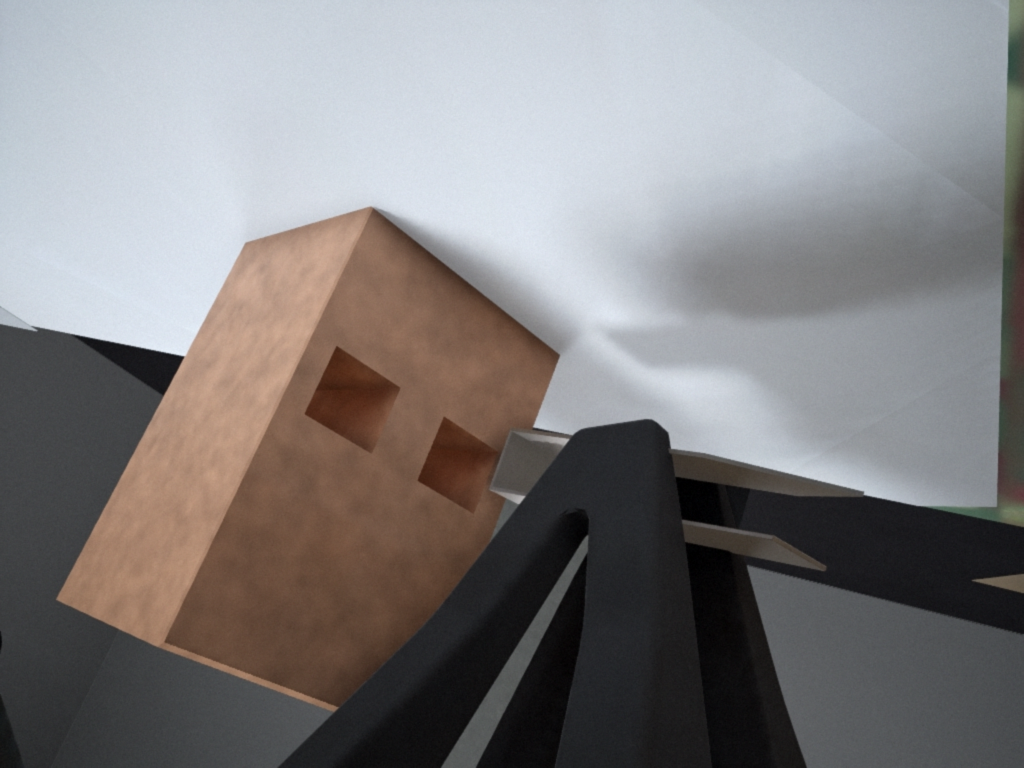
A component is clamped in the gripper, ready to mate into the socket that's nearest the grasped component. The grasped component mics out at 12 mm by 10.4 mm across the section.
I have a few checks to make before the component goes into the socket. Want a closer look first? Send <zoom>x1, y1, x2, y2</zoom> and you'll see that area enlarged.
<zoom>270, 190, 740, 660</zoom>
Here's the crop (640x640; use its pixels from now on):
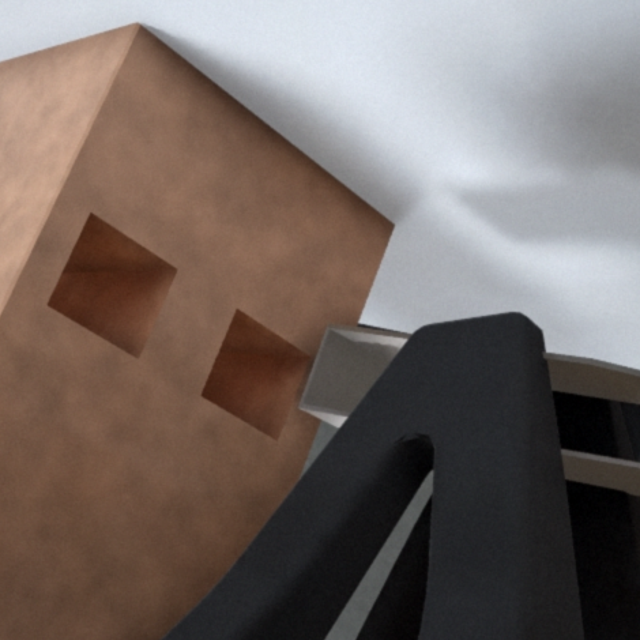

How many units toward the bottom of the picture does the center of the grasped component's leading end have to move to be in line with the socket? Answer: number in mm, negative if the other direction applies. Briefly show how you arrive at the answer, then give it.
Leading end at (348, 383), socket at (257, 375)
Gap along the axis ≈ 10.4 mm
Pushed straight in, it lands at (290, 379)
Its miss has a component of 2.1 px toward the bottom of the picture
Scale that way ≈ 8.28 px/mm
Offset = 2.1 / 8.28 = 0.3 mm
=> -0.3

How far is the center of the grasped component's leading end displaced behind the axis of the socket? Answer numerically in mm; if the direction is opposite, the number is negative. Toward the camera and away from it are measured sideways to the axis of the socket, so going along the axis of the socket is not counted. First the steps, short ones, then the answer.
Leading end at (348, 383), socket at (257, 375)
Gap along the axis ≈ 10.4 mm
Pushed straight in, it lands at (290, 379)
Its miss has a component of 33.6 px away from the viewer
Scale that way ≈ 6.37 px/mm
Offset = 33.6 / 6.37 = 5.3 mm
=> 5.3

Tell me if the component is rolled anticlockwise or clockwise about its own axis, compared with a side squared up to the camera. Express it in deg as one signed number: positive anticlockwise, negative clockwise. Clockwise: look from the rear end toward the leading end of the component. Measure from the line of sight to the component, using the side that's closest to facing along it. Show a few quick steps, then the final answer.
Across its leading end, its midline runs from (333, 425) to (363, 342)
Square to the camera, that would run from (341, 427) to (355, 339)
So it's rolled about 14° clockwise
=> -14

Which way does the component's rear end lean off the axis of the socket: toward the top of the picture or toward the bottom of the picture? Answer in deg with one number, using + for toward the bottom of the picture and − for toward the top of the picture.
4

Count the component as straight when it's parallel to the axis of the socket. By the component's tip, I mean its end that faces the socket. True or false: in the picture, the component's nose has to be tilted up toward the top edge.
False

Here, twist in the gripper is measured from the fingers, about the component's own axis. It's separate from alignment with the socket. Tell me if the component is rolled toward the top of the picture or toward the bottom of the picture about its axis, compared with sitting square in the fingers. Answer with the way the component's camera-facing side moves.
down

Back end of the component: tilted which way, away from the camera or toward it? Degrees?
Toward the camera, 2°

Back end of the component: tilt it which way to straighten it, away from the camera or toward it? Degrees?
Away from the camera, 2°

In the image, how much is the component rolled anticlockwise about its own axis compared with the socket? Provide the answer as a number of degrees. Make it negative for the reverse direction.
5
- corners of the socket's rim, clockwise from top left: (236, 308), (310, 356), (277, 441), (200, 395)
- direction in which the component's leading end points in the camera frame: [-0.63, -0.04, 0.77]
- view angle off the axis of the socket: 39°
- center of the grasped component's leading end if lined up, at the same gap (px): (314, 379)
